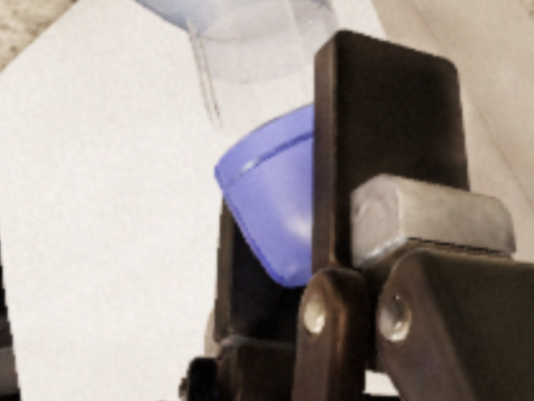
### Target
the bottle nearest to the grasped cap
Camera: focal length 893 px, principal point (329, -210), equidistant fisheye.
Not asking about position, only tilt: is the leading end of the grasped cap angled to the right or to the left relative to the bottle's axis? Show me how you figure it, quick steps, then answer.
Leading end at (304, 135)
10 mm back along its center line: (329, 189)
If it were straight, that would be at (320, 189)
The difference has a component of 9.0 px to the right
At about 6.45 px/mm, that's 9.0 / 6.45 = 1.4 mm
Its back end leans asin(1.4 / 10) = 8° that way, so its leading end points to the left
So: left
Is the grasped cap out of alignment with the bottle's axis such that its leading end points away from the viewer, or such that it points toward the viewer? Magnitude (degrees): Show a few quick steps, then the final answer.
Leading end at (304, 135)
10 mm back along its center line: (329, 189)
If it were straight, that would be at (320, 189)
The difference has a component of 3.4 px away from the viewer
At about 2.33 px/mm, that's 3.4 / 2.33 = 1.5 mm
Its back end leans asin(1.5 / 10) = 9° that way, so its leading end points toward the viewer
So: toward, 9°
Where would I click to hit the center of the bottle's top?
(282, 102)
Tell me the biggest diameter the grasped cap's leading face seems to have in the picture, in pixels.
197 px
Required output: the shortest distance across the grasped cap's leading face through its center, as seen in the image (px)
56 px
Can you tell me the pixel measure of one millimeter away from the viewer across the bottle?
2.9
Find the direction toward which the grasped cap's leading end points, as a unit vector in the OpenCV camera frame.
[-0.40, -0.70, 0.58]
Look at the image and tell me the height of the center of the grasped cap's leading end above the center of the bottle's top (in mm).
5.8 mm
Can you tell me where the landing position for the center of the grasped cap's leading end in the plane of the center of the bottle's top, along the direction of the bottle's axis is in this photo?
(295, 104)
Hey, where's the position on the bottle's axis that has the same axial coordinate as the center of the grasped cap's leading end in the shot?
(291, 132)
